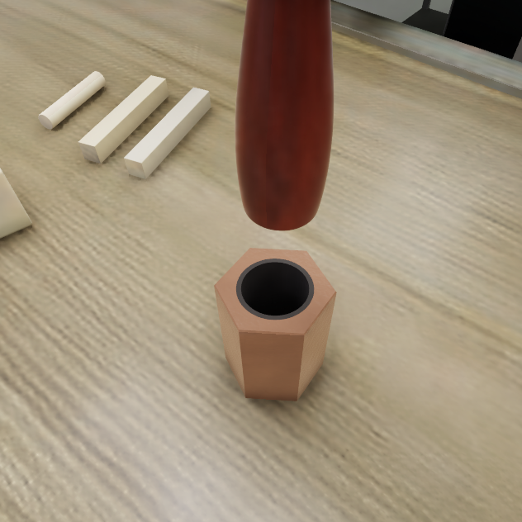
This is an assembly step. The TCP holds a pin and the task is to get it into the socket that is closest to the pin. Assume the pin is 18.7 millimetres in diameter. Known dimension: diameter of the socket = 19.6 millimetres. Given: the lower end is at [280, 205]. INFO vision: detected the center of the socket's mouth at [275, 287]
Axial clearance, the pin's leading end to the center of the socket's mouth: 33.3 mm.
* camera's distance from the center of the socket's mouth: 13.1 cm
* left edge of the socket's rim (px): [241, 287]
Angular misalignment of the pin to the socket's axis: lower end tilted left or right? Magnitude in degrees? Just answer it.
1° left
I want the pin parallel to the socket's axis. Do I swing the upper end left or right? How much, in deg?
1° left
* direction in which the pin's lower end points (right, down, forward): [-0.03, 0.56, 0.83]
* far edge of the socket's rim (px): [275, 262]
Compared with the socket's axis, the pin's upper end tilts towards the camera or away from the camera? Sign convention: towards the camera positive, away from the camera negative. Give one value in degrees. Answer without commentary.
1
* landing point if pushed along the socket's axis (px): [278, 296]
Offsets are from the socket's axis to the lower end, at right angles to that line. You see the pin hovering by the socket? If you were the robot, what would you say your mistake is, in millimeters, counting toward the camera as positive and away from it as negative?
+3.0 mm
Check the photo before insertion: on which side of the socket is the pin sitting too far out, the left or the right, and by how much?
The right, 1.0 mm
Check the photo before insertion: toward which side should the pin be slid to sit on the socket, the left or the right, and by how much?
The left, 1.0 mm
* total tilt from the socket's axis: 1°
